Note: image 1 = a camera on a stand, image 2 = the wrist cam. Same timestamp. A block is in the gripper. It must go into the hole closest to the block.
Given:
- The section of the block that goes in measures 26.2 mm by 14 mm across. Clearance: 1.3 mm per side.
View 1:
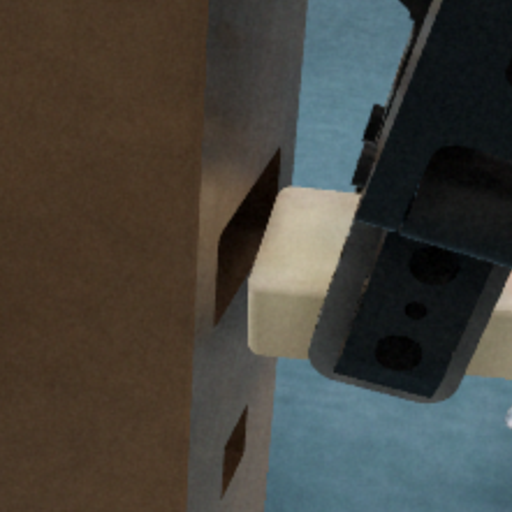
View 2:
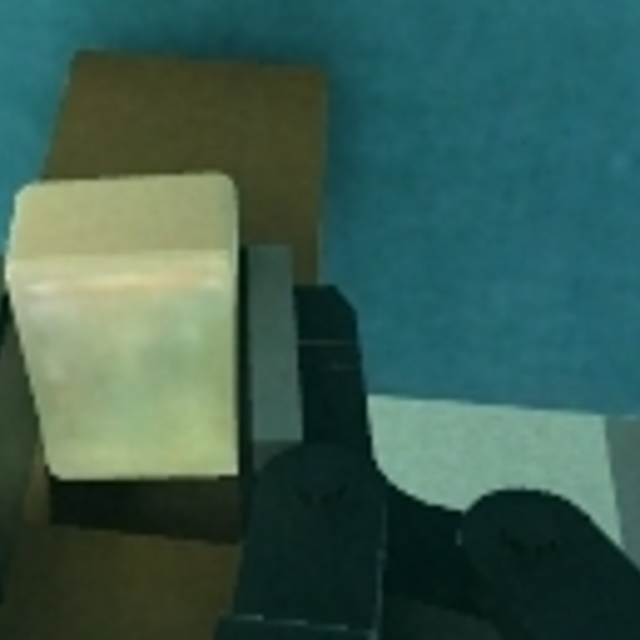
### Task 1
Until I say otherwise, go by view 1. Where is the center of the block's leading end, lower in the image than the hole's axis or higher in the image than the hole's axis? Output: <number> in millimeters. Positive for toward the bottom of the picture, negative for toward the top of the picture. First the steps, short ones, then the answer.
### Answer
Leading end at (260, 264), hole at (249, 232)
Gap along the axis ≈ 2.4 mm
Pushed straight in, it lands at (245, 261)
Its miss has a component of 29.2 px toward the bottom of the picture
Scale that way ≈ 6.53 px/mm
Offset = 29.2 / 6.53 = 4.5 mm
Answer: 4.5
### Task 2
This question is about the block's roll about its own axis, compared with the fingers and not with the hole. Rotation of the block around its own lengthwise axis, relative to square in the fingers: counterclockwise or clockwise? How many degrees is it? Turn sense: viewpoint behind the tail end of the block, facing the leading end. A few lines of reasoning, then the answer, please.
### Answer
Across its leading end, its midline runs from (260, 228) to (261, 298)
Square in the fingers, that would run from (260, 228) to (261, 298)
So it's rolled about 0°
Answer: 0°
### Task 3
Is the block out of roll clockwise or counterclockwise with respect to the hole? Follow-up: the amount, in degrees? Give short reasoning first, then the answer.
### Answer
Across its leading end, its midline runs from (260, 228) to (261, 298)
Matched to the hole, that would run from (261, 226) to (260, 300)
So it's rolled about 4° counterclockwise
Answer: counterclockwise, 4°
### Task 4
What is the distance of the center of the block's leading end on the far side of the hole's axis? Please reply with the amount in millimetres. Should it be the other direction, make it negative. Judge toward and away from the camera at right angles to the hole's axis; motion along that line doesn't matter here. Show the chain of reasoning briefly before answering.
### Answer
View 1: leading end at (260, 264), hole at (249, 232)
View 2: leading end at (149, 438), hole at (137, 478)
Let g be the gap along the axis, d the offset away from view 1's camera, and s the offset downward in view 1
s ≈ 4.5 mm
In view 1 it looks 2.8 mm out along the axis: 0.97 g + 0.24 d = 2.8
In view 2 it looks 1.6 mm across the axis (right is positive): -0.73 d + 0.68 s = 1.6
Solving: g = 2.4 mm, d = 2.0 mm
Answer: 2.0
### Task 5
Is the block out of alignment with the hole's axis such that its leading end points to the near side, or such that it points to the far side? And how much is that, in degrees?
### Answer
near side, 2°
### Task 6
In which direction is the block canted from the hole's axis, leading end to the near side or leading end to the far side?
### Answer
near side
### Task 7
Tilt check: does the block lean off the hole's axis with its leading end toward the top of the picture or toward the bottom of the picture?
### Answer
down
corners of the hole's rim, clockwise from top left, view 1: (281, 143), (274, 229), (213, 330), (218, 236)
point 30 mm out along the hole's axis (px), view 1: (441, 269)
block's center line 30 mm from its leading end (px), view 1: (454, 284)
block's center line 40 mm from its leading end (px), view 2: (117, 232)
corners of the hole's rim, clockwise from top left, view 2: (42, 416), (251, 439), (242, 547), (18, 520)
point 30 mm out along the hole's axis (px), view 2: (135, 324)
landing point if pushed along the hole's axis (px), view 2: (149, 449)
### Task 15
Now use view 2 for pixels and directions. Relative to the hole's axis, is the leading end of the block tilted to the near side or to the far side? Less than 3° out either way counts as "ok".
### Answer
ok
